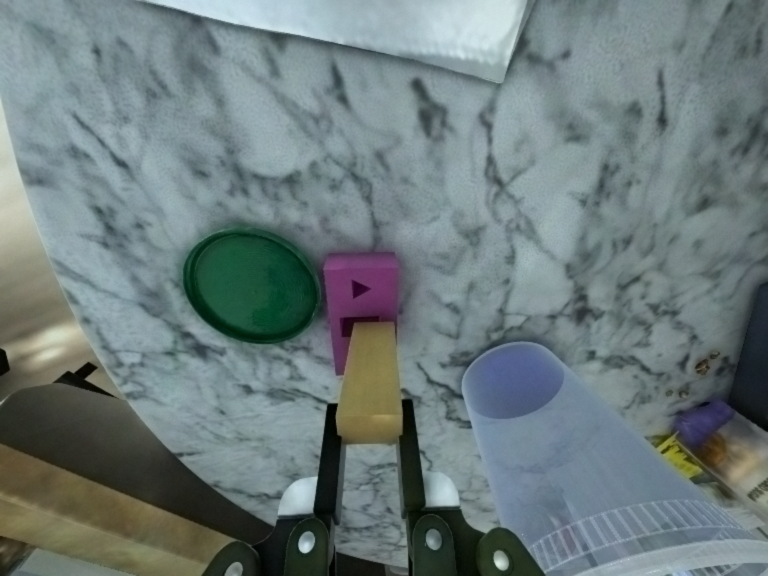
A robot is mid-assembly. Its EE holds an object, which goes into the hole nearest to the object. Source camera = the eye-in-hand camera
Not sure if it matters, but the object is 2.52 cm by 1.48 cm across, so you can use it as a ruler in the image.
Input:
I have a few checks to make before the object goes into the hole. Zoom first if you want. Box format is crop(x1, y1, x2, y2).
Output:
crop(270, 280, 480, 490)
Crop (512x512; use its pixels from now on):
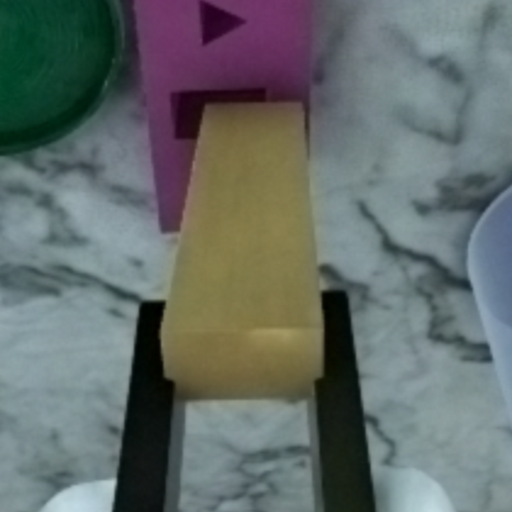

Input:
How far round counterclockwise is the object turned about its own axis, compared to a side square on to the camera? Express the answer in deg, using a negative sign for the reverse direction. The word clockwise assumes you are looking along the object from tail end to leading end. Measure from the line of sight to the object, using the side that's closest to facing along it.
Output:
4

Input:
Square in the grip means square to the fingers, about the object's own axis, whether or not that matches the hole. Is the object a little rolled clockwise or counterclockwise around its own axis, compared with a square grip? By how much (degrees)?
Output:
1° counterclockwise

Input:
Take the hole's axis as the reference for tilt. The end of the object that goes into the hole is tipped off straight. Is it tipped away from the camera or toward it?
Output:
away

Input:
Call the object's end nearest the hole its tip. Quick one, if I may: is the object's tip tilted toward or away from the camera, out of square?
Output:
Away

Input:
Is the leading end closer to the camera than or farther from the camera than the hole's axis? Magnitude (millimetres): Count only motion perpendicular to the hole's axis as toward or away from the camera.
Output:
0.3 mm farther
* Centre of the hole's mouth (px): [220, 114]
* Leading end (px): [254, 126]
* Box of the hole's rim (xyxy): [169, 88, 269, 139]
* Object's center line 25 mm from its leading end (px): [252, 182]
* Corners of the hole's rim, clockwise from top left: [169, 91], [269, 88], [269, 135], [174, 139]
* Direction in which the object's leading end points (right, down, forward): [-0.01, -0.35, 0.94]
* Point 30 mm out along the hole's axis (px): [219, 193]
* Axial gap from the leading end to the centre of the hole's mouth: 5.4 mm
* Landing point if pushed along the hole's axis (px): [254, 114]
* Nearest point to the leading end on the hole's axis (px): [220, 126]
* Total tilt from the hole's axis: 8°
